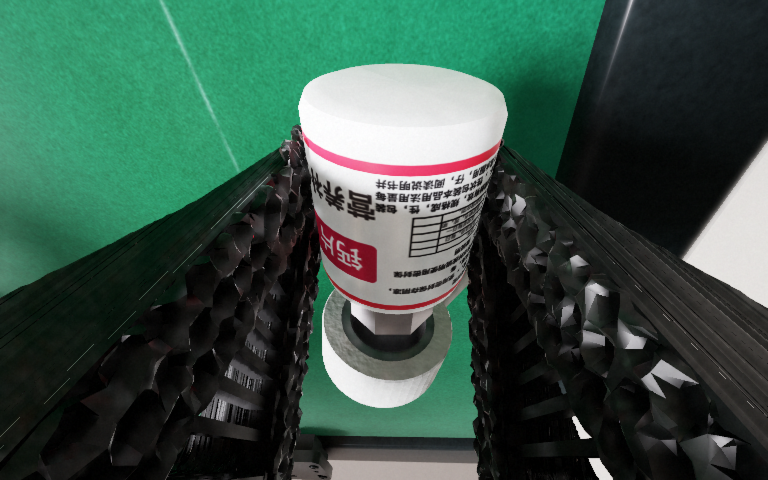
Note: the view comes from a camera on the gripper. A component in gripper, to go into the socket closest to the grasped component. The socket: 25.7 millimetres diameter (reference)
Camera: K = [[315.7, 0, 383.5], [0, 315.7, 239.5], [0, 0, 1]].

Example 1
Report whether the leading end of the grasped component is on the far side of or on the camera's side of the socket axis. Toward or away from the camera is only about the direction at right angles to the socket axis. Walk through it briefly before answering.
Leading end at (391, 300), socket at (388, 316)
Gap along the axis ≈ 14.6 mm
Pushed straight in, it lands at (385, 328)
Its miss has a component of 11.8 px towards the camera
Scale that way ≈ 2.57 px/mm
Offset = 11.8 / 2.57 = 4.6 mm
=> Camera's side
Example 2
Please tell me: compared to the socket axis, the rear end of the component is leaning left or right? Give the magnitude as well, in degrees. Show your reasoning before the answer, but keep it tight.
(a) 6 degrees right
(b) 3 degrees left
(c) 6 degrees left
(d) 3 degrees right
Leading end at (391, 300)
50 mm back along its center line: (400, 135)
If it were straight, that would be at (428, 138)
The difference has a component of 27.4 px left
At about 5.25 px/mm, that's 27.4 / 5.25 = 5.2 mm
Its rear end leans asin(5.2 / 50) = 6° that way, so its leading end points right
=> c
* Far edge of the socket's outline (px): (395, 288)
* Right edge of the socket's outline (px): (426, 326)
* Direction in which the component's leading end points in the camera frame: [-0.02, 0.75, 0.66]
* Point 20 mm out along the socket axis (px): (397, 277)
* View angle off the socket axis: 36 degrees
